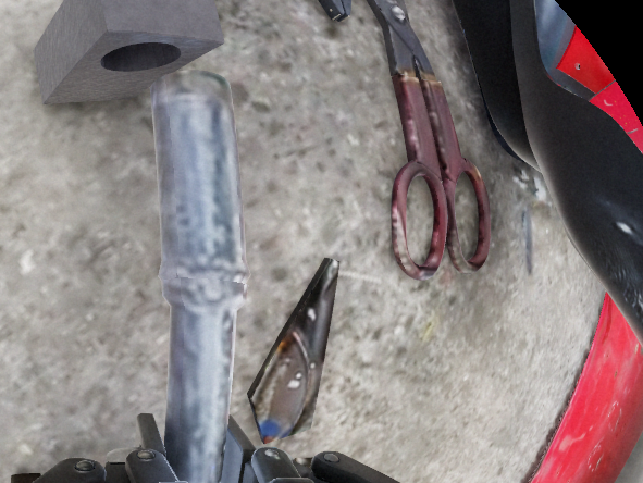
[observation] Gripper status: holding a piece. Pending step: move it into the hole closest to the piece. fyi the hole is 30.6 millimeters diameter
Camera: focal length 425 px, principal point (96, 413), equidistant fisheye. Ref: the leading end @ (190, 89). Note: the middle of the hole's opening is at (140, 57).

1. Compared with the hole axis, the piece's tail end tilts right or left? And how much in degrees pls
Left, 4°

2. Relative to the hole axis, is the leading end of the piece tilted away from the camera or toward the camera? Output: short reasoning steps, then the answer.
If it were straight, the piece would be seen about 74° from end-on
It's seen about 61° from end-on
Its tail end leans 74 - 61 = 13° toward the camera, so its leading end points away from the camera
Answer: Away

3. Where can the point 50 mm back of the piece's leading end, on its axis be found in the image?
(202, 213)

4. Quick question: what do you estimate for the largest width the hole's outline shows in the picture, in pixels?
82 px

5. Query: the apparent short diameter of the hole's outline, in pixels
27 px

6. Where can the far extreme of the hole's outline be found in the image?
(145, 69)

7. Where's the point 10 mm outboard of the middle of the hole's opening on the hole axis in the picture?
(145, 80)

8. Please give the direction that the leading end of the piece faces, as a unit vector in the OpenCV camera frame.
[-0.05, -0.97, -0.24]

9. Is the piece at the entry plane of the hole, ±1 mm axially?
No

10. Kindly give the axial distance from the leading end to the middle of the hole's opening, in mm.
16.2 mm

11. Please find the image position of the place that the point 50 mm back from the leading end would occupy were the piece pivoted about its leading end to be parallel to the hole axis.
(210, 215)

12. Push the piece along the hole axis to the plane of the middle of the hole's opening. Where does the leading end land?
(182, 52)

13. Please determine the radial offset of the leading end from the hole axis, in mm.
15.6 mm
